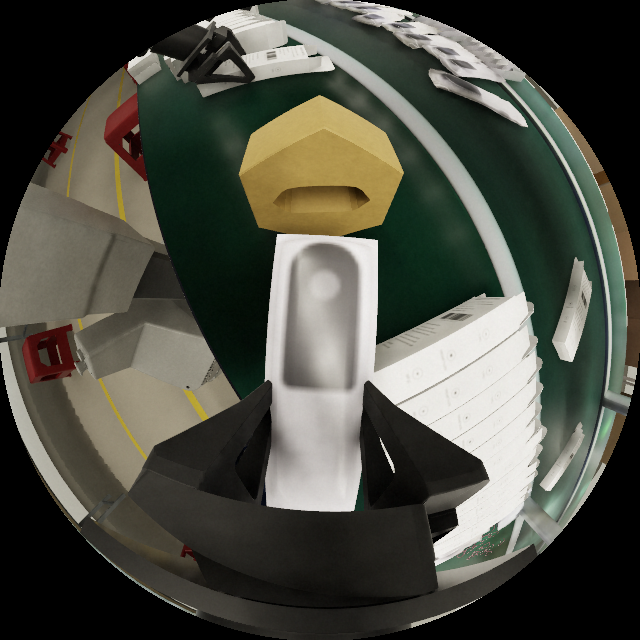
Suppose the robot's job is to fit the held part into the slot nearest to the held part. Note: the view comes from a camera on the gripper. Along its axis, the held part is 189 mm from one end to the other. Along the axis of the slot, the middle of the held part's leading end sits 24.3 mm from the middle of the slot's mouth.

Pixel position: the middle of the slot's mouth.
(321, 199)
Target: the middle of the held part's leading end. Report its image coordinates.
(327, 236)
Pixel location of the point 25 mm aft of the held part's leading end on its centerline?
(324, 281)
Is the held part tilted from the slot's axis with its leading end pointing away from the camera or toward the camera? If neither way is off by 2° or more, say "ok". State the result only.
Toward
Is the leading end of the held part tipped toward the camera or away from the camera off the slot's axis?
Toward
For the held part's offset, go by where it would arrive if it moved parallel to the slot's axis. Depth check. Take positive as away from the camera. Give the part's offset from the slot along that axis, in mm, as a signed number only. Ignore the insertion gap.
+3
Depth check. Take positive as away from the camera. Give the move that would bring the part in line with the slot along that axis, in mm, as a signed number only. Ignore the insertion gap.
-3
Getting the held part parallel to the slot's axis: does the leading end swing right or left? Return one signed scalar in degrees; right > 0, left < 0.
-6
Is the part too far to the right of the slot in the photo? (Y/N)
Y
